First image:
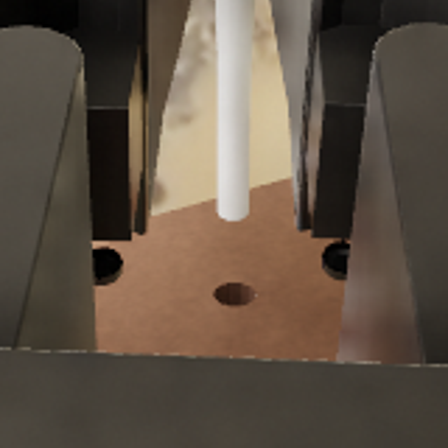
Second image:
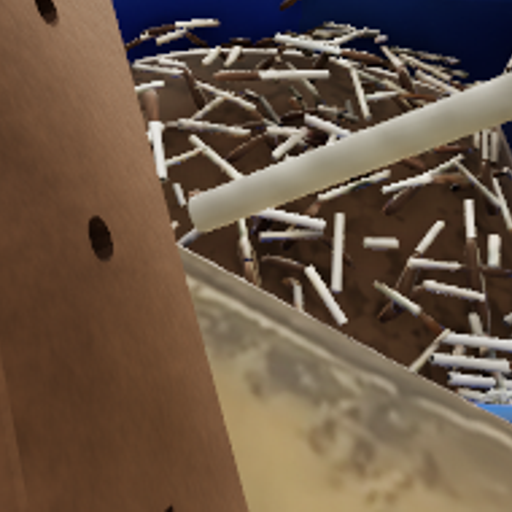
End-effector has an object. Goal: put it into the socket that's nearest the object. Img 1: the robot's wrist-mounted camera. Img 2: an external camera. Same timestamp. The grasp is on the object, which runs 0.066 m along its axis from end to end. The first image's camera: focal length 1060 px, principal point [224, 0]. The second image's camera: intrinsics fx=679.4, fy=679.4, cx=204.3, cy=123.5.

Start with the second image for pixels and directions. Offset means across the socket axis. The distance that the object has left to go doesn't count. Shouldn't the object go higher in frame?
Yes
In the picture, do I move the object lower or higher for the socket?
Move it higher in the picture.
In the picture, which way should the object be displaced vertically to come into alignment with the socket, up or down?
Up
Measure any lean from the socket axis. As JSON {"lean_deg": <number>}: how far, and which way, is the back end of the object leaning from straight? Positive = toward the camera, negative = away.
{"lean_deg": 2}
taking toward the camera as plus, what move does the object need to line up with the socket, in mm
+2.0 mm
